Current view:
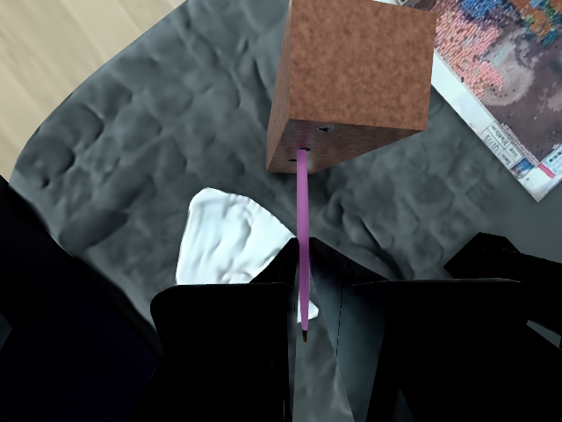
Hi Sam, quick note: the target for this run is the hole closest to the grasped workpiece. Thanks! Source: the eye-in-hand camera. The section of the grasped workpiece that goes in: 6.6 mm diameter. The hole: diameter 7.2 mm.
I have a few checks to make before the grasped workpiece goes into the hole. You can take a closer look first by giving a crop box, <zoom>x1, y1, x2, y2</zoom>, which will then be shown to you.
<zoom>260, 120, 360, 220</zoom>
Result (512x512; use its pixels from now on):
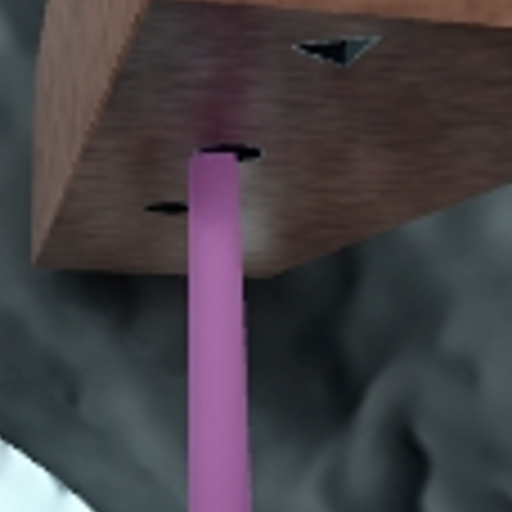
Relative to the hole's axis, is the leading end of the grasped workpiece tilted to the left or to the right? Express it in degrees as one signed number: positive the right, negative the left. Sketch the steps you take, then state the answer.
Leading end at [213, 156]
30 mm back along its center line: [218, 430]
If it were straight, that would be at [204, 431]
The difference has a component of 13.9 px to the right
At about 8.91 px/mm, that's 13.9 / 8.91 = 1.6 mm
Its back end leans asin(1.6 / 30) = 3° that way, so its leading end points to the left
Final answer: -3
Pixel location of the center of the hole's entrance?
[228, 153]
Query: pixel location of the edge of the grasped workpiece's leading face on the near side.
[213, 151]
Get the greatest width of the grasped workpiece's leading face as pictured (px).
50 px
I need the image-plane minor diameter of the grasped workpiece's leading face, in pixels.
9 px
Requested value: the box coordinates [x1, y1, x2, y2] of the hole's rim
[196, 144, 261, 161]
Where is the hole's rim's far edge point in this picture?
[228, 162]
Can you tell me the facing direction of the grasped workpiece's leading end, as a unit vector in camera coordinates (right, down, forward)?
[-0.04, -0.99, -0.15]
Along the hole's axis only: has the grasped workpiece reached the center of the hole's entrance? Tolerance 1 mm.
yes
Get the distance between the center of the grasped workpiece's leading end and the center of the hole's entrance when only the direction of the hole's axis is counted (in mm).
0.8 mm
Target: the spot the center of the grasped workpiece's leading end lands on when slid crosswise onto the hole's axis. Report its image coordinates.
[228, 161]
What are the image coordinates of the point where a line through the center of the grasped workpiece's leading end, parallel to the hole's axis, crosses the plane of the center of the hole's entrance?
[213, 148]
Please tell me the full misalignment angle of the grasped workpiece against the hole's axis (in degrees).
5°
